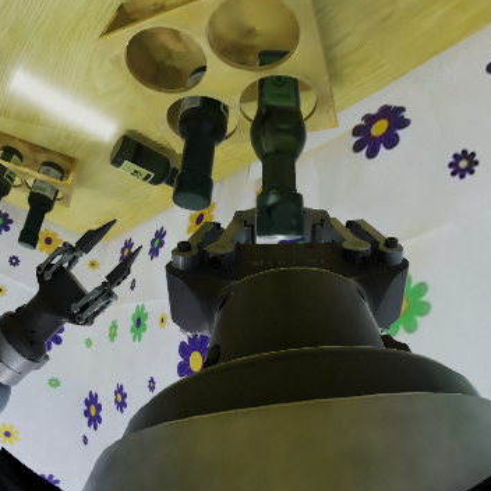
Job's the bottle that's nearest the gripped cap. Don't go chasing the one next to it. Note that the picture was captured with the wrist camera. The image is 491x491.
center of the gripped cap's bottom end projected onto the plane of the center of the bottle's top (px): [279, 181]
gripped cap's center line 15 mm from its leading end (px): [279, 217]
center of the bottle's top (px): [279, 192]
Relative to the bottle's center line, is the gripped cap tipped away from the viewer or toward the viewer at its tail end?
away
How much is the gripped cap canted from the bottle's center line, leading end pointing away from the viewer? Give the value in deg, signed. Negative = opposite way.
-15.5
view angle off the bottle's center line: 60.3°
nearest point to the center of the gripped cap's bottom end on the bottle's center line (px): [280, 205]
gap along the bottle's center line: 10.8 mm
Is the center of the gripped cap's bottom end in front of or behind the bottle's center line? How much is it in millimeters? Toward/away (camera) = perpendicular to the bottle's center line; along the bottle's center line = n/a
15.4 mm in front
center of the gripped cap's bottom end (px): [279, 195]
